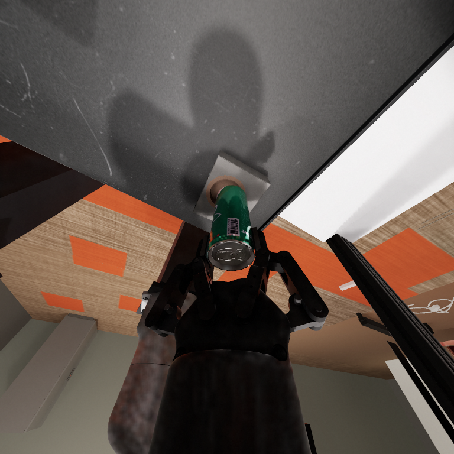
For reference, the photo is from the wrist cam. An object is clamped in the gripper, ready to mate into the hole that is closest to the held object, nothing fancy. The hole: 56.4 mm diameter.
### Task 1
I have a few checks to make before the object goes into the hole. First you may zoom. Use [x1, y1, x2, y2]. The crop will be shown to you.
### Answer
[130, 150, 270, 290]
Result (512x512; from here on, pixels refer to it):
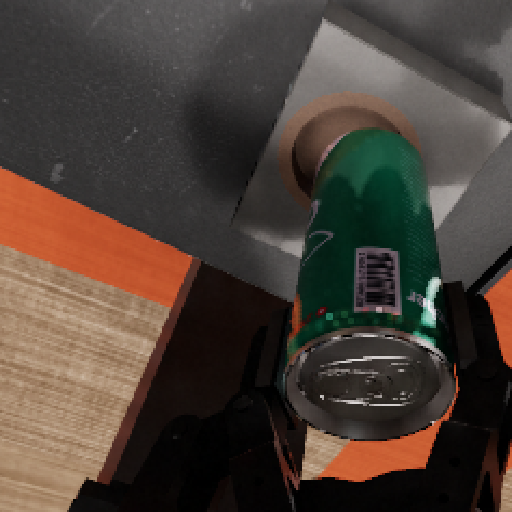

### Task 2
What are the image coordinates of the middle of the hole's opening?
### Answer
(349, 163)

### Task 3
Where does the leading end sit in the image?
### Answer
(370, 171)

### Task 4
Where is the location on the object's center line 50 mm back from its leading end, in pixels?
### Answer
(370, 232)

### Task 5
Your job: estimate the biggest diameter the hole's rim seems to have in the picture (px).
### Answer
117 px

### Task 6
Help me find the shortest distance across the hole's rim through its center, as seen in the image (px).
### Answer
106 px

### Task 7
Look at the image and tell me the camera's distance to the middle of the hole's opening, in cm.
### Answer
26.9 cm

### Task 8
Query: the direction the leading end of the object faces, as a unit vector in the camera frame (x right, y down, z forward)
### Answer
[0.03, -0.65, 0.76]

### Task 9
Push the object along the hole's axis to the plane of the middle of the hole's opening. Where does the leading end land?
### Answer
(370, 169)

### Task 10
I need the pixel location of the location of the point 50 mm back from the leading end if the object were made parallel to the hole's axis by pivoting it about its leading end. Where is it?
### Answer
(369, 229)

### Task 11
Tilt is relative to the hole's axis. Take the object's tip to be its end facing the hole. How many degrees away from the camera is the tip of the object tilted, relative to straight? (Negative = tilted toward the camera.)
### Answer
-1.7°

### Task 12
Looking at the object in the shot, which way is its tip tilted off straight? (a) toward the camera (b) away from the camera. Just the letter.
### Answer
a

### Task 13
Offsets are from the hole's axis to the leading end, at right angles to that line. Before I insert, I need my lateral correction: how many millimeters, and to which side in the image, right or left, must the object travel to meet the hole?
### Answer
10.3 mm, left

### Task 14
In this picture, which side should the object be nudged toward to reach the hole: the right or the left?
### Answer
It should be nudged toward the left.

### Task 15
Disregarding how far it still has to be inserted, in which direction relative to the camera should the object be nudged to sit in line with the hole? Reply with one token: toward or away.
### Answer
toward

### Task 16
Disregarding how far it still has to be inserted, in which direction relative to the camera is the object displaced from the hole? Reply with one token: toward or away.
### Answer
away

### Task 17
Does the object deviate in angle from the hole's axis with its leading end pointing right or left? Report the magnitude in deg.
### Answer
left, 0.2°
